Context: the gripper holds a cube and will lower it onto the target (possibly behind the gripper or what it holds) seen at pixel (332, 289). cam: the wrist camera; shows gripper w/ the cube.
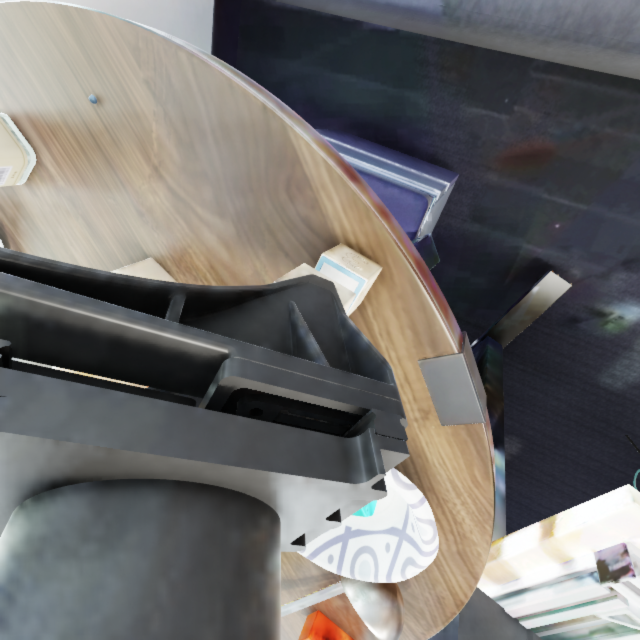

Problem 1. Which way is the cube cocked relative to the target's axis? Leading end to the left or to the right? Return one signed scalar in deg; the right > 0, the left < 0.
0
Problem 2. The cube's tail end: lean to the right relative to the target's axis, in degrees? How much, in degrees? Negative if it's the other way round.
0
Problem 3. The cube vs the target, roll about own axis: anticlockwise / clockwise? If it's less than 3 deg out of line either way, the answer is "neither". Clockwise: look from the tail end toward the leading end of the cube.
neither
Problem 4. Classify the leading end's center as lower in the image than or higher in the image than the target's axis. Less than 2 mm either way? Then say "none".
none
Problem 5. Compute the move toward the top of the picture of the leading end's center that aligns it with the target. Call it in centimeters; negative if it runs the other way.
0.0
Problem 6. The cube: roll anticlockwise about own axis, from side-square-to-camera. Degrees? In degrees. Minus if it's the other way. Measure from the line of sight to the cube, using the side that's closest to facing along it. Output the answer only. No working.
16
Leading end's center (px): (319, 300)
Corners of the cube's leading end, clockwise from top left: (303, 261), (357, 293), (332, 337), (284, 307)
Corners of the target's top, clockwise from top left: (321, 253), (366, 281), (342, 322), (301, 295)
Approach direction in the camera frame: [0.39, -0.41, 0.82]
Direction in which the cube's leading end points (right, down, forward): [0.39, -0.44, 0.81]
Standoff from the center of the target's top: 1.8 cm
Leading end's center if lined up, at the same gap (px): (319, 301)
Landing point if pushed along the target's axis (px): (332, 288)
